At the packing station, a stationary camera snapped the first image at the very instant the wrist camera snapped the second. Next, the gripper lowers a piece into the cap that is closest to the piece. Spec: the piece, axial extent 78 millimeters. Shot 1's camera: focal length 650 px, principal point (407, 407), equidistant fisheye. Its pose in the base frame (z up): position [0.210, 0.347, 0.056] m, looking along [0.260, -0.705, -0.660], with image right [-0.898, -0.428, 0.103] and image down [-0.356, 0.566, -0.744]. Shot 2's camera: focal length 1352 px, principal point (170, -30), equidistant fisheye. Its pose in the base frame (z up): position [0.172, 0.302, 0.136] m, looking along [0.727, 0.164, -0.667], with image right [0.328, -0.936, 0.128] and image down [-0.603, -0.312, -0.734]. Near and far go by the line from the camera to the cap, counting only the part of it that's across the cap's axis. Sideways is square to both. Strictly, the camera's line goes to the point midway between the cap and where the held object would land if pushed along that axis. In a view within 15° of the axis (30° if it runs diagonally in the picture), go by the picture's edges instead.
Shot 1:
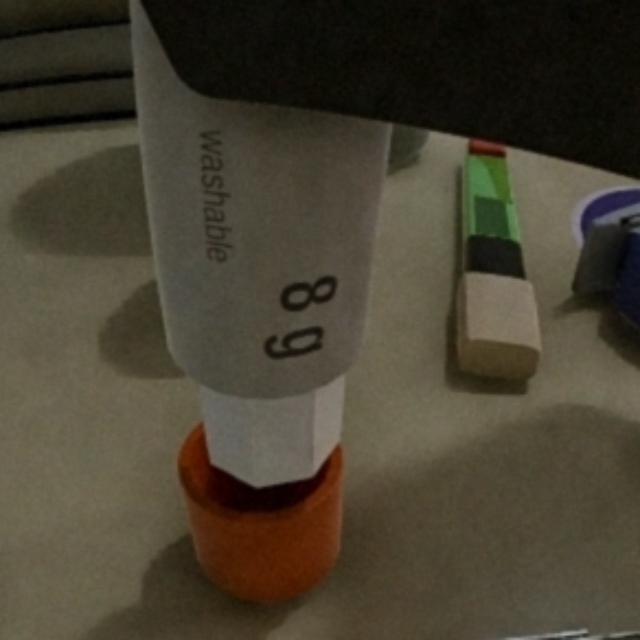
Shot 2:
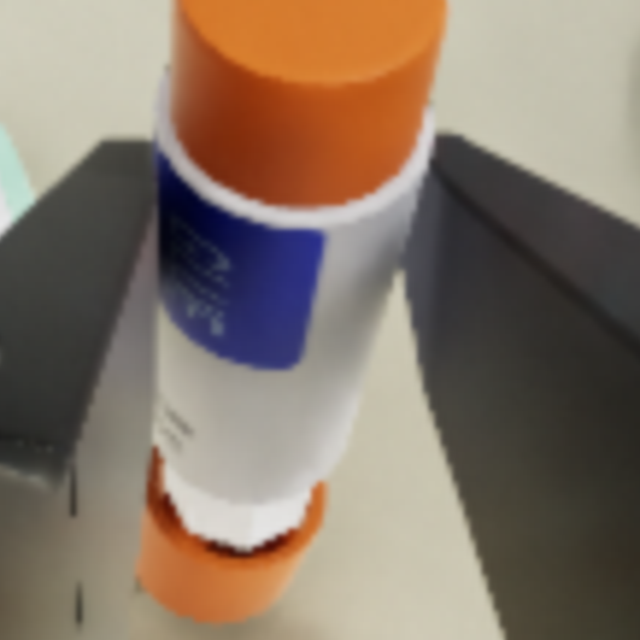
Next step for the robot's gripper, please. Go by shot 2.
Tilt the piece's top 5° right and 4° away from the camera, pivoting on its leading end. Move the piece 2 mm away from the camera. Then guide it straight in.
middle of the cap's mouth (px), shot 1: (260, 457)
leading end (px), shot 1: (270, 430)
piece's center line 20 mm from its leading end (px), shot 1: (266, 300)
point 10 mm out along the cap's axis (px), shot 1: (255, 397)
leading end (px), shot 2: (239, 479)
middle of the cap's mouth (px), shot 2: (236, 487)
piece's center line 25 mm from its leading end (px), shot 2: (256, 374)
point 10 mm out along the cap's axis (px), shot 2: (251, 448)
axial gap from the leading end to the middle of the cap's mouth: 6 mm
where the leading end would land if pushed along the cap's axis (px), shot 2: (231, 500)
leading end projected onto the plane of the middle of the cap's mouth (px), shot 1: (272, 462)
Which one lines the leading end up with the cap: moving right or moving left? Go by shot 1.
left
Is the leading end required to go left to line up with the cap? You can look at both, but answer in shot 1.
yes
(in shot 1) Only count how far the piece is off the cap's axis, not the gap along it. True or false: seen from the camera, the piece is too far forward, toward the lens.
True
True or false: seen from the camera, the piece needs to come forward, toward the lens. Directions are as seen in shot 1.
False
